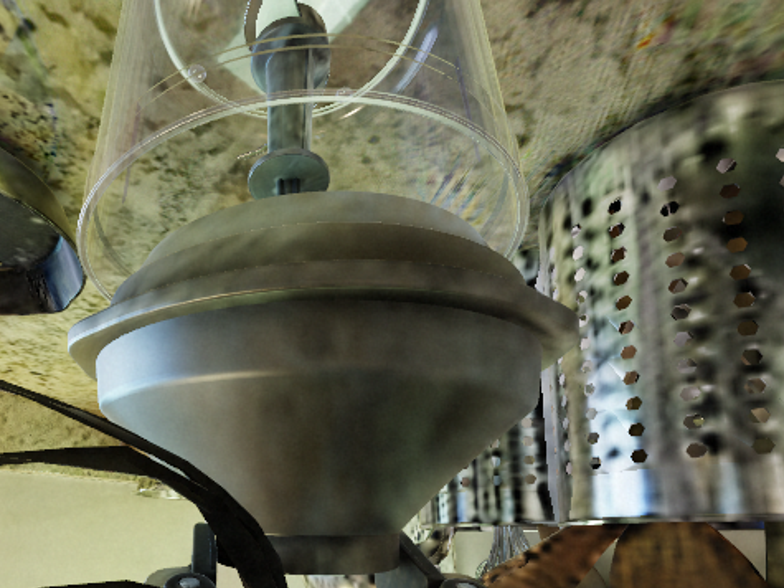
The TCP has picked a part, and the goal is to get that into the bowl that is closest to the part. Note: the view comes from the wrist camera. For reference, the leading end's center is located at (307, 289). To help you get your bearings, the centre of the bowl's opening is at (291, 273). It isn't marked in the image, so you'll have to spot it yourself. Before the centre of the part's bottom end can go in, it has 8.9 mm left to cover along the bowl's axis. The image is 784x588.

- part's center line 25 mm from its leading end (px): (307, 367)
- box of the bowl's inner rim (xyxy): [88, 101, 515, 349]
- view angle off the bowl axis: 60°
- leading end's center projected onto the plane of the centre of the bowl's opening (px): (307, 263)
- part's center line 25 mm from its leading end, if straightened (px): (308, 365)

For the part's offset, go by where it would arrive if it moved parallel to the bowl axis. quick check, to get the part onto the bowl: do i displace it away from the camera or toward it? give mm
away from the camera, 6.0 mm

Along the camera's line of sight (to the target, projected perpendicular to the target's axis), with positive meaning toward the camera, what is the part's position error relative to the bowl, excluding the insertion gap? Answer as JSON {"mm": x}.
{"mm": 6.0}

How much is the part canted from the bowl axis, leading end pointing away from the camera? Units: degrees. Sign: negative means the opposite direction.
-5

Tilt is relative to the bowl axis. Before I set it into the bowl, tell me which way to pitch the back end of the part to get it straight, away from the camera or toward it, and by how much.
Toward the camera by 5°

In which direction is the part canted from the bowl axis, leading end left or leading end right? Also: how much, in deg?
0°
